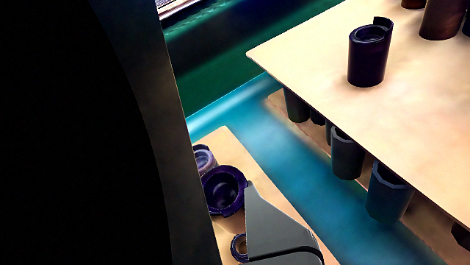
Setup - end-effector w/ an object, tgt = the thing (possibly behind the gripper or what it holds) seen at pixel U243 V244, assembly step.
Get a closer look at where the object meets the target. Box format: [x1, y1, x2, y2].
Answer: [150, 95, 320, 265]
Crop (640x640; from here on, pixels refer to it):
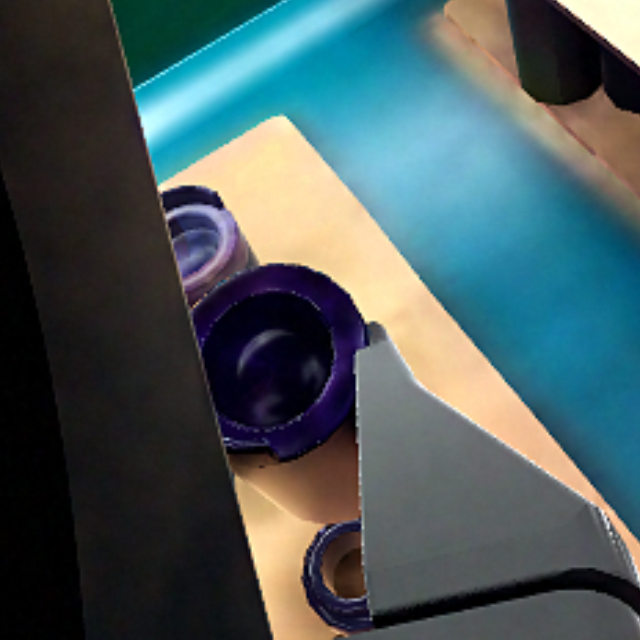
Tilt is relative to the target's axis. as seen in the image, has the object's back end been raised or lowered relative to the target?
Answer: it's been lowered.
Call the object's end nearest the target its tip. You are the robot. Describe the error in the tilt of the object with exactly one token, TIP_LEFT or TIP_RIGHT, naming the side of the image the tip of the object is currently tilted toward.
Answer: TIP_LEFT
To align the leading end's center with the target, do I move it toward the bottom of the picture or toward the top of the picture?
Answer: Down
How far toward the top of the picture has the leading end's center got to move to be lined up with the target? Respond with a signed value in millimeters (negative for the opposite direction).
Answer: -4.8
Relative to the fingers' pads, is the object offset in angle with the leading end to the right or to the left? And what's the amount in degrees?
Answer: 0°
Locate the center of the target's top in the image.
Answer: (350, 563)
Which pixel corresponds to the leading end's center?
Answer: (330, 436)
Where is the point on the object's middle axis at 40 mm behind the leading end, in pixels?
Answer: (271, 364)
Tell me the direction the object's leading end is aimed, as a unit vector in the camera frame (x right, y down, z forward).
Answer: [0.23, 0.53, 0.82]
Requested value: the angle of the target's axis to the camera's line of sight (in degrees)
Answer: 23°
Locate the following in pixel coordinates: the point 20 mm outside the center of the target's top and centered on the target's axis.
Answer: (325, 531)
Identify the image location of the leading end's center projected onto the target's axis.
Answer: (277, 468)
